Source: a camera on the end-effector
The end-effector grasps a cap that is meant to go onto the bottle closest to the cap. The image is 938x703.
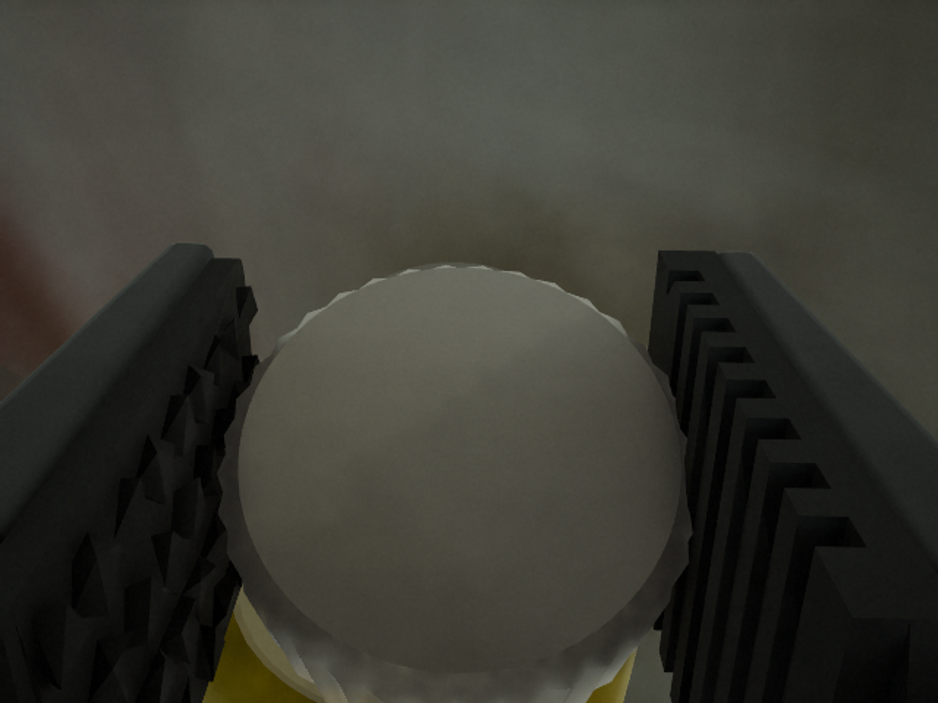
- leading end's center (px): (458, 533)
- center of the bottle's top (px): (461, 375)
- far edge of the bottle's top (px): (479, 263)
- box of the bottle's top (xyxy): [314, 262, 604, 509]
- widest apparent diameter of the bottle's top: 293 px
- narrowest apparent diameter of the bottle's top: 245 px
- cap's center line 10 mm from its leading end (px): (459, 480)
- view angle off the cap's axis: 20 degrees
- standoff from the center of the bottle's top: 2.4 mm
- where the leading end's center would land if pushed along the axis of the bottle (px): (455, 545)
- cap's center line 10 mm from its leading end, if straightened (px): (469, 473)
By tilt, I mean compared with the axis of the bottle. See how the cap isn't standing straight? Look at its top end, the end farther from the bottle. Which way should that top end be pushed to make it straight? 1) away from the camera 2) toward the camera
1
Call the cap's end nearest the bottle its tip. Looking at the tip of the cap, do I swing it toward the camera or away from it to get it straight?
Toward
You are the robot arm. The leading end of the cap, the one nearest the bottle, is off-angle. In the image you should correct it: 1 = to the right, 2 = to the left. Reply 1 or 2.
2
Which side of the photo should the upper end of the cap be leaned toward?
The right.
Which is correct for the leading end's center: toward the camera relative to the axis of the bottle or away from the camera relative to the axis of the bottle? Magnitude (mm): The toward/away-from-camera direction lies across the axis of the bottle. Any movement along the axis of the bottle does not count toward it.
15.5 mm toward
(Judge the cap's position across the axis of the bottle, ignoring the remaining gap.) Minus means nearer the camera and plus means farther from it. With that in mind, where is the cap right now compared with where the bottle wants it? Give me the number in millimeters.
-15.5 mm
